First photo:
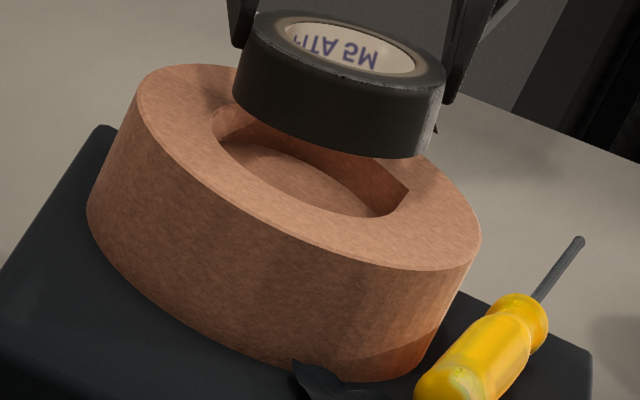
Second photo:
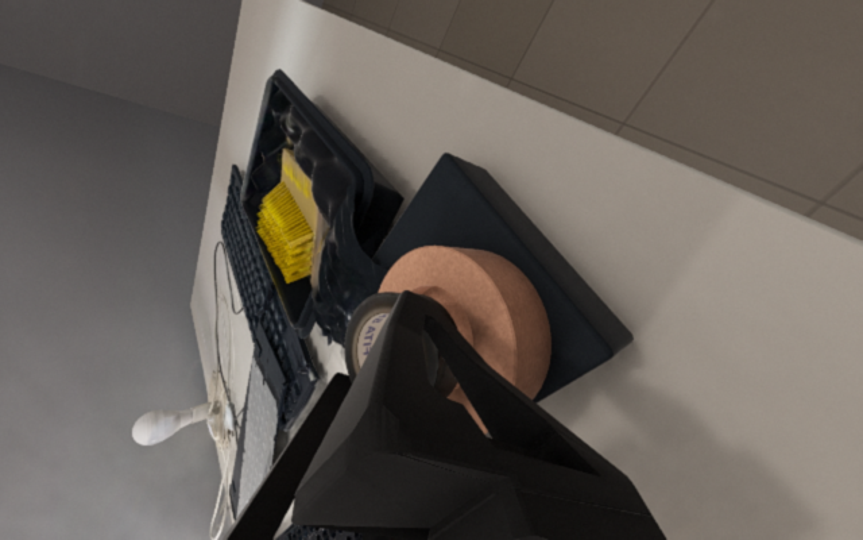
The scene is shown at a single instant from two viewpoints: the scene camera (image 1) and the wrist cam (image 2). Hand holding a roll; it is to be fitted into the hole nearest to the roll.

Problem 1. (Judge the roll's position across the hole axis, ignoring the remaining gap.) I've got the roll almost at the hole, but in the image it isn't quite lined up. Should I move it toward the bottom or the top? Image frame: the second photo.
top
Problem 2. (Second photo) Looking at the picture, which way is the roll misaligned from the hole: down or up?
Down
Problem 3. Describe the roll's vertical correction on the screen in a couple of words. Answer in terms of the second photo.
Move it up
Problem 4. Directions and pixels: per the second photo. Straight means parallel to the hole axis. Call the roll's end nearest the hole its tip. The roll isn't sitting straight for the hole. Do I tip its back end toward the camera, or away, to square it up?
Away
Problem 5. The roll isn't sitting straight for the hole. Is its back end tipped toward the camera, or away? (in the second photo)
Toward
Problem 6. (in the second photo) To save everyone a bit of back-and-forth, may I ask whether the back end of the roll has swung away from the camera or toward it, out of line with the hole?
Toward
